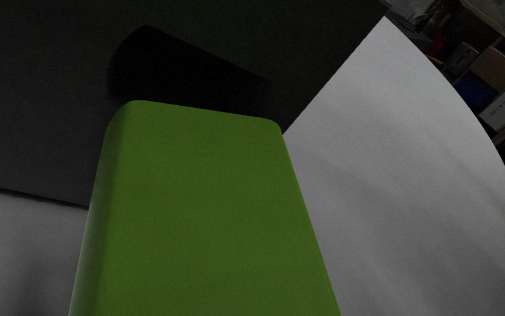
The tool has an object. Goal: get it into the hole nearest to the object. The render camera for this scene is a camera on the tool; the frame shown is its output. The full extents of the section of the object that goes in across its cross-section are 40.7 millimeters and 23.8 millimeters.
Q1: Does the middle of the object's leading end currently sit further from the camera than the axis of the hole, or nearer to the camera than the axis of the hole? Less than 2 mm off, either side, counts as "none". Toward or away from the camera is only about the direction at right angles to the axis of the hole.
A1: none
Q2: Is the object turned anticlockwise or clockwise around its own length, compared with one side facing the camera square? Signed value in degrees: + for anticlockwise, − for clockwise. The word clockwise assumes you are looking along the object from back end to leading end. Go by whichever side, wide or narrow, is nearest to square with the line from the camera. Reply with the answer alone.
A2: -15
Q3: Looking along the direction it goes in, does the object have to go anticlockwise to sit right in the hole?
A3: No
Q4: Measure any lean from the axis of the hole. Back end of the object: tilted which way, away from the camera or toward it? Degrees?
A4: Away from the camera, 4°
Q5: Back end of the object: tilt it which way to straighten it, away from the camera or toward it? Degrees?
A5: Toward the camera, 4°
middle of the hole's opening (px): (192, 95)
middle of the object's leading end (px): (195, 147)
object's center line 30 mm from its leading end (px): (203, 279)
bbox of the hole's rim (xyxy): [104, 27, 274, 146]
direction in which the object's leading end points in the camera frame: [-0.14, -0.75, 0.65]
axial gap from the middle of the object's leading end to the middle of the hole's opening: 19.5 mm
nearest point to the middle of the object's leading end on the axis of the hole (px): (196, 148)
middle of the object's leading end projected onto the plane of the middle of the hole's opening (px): (191, 94)
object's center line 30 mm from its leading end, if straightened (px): (204, 273)
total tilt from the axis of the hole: 4°
